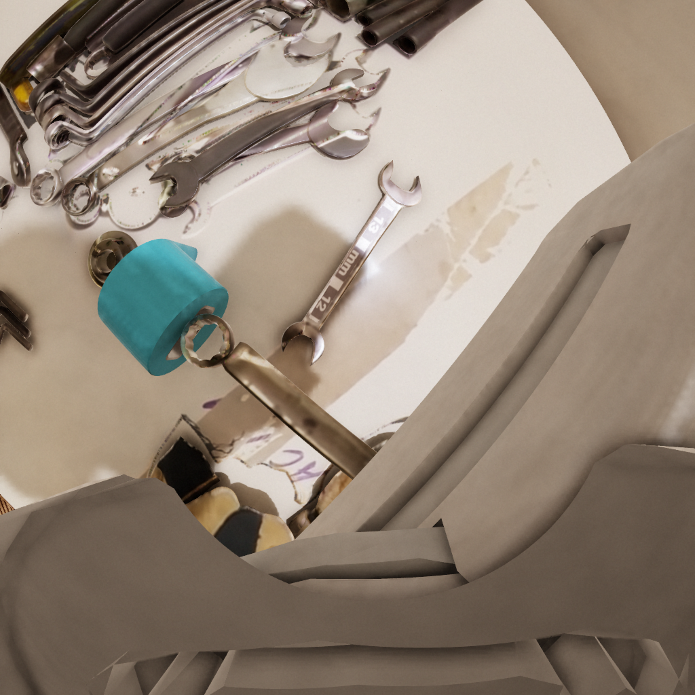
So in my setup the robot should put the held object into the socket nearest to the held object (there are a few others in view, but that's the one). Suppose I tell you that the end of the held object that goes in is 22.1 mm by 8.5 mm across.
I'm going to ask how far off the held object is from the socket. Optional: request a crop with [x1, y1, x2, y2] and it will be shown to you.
[160, 240, 360, 440]
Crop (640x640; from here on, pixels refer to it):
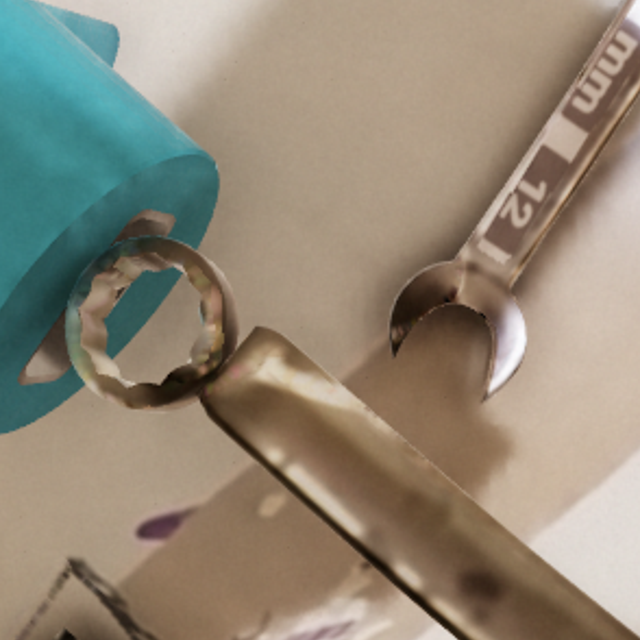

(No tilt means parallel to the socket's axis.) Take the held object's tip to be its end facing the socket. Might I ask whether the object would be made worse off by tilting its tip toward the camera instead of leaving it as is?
No

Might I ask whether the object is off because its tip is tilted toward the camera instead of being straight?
No

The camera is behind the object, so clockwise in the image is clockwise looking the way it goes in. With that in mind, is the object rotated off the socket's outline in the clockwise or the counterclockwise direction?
It's rotated off in the clockwise direction.

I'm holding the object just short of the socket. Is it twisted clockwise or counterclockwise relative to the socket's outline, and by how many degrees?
Clockwise, 8 degrees.

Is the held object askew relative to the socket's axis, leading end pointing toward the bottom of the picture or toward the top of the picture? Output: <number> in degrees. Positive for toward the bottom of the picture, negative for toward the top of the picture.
0

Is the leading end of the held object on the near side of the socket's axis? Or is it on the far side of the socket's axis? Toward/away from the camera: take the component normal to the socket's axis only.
near side

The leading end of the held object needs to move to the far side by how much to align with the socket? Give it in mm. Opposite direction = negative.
9.0

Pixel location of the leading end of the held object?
(93, 272)

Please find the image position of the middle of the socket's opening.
(96, 299)

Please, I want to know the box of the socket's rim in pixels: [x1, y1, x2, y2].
[18, 216, 173, 377]

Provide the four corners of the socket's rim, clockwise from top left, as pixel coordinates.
(134, 216), (173, 224), (64, 373), (18, 377)

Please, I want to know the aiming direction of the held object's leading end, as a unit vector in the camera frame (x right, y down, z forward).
[-0.78, -0.62, 0.06]

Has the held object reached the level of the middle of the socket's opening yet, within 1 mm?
yes

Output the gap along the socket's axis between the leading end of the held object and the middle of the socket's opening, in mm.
0.4 mm

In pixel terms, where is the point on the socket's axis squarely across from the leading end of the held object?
(98, 301)

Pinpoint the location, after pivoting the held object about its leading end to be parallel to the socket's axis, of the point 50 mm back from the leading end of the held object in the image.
(379, 529)

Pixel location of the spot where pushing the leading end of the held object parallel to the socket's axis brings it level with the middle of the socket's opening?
(91, 270)
